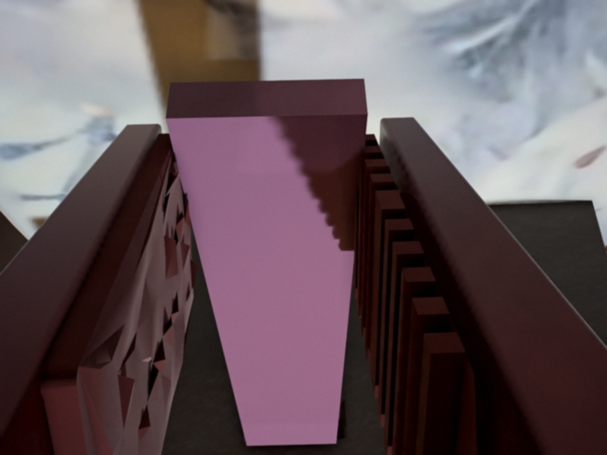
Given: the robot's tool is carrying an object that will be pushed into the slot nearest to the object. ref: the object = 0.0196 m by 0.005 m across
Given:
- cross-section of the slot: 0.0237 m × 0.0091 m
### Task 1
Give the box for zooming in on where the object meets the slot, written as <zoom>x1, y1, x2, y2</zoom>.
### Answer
<zoom>170, 265, 360, 455</zoom>
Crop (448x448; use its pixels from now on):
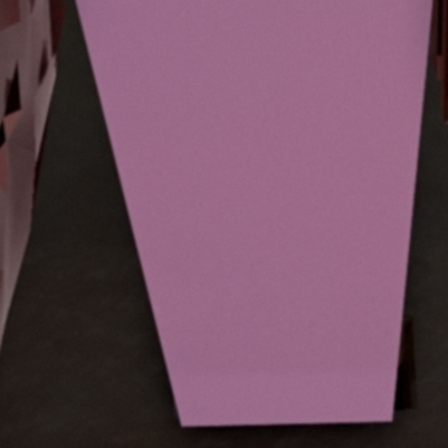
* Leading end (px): (286, 397)
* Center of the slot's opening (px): (294, 366)
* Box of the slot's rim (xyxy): [174, 315, 418, 418]
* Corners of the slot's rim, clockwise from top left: (174, 324), (411, 315), (418, 408), (174, 418)
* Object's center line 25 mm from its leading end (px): (279, 297)
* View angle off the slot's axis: 12°
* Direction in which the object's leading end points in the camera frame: [0.01, 0.57, 0.82]
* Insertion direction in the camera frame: [0.00, 0.46, 0.89]

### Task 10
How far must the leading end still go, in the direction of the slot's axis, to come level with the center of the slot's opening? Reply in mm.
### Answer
Can't tell exactly from nearly end-on: roughly 0 to 10 mm. A look from the side would settle it.
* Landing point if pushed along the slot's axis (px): (287, 407)
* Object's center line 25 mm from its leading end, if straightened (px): (282, 335)

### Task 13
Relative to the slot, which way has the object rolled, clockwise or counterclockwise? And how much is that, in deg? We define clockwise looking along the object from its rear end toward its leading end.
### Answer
1° clockwise

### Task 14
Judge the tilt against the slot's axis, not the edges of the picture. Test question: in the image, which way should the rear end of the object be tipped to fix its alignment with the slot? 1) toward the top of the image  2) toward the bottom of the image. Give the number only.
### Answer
2

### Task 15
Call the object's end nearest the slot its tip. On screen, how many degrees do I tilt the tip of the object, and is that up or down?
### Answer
7°, up

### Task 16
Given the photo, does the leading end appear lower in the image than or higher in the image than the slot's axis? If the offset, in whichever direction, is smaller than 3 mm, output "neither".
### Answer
Lower

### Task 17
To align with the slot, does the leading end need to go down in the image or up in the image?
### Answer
Up

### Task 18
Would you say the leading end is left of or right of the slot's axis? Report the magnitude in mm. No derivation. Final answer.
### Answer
1 mm left
